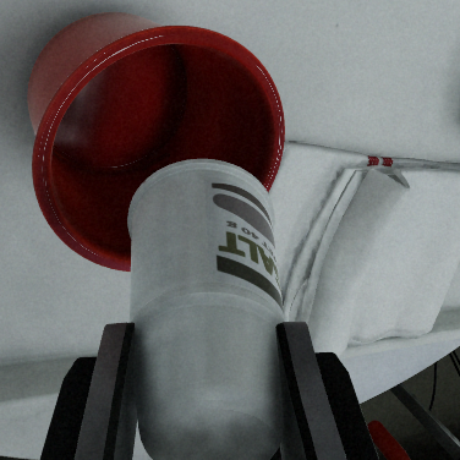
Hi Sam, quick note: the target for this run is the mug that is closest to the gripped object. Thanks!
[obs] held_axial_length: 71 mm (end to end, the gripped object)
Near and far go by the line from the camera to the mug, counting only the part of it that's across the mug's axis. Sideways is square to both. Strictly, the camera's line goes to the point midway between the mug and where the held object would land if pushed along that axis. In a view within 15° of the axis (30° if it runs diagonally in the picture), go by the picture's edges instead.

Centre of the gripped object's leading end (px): (201, 220)
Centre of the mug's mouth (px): (172, 162)
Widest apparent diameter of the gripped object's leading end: 145 px
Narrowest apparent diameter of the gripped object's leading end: 116 px
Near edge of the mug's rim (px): (95, 72)
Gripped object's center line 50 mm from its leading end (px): (205, 356)
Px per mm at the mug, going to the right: 2.9
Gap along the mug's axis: 23.4 mm
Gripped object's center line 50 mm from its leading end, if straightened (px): (291, 328)
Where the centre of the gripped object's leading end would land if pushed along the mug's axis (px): (173, 188)
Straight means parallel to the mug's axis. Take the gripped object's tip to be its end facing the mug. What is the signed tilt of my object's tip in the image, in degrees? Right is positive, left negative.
22°
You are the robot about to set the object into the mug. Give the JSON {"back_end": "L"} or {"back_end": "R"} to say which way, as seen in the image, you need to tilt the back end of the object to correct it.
{"back_end": "R"}
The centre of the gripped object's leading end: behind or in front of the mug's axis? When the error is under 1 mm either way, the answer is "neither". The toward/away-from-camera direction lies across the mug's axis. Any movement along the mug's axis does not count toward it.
Behind
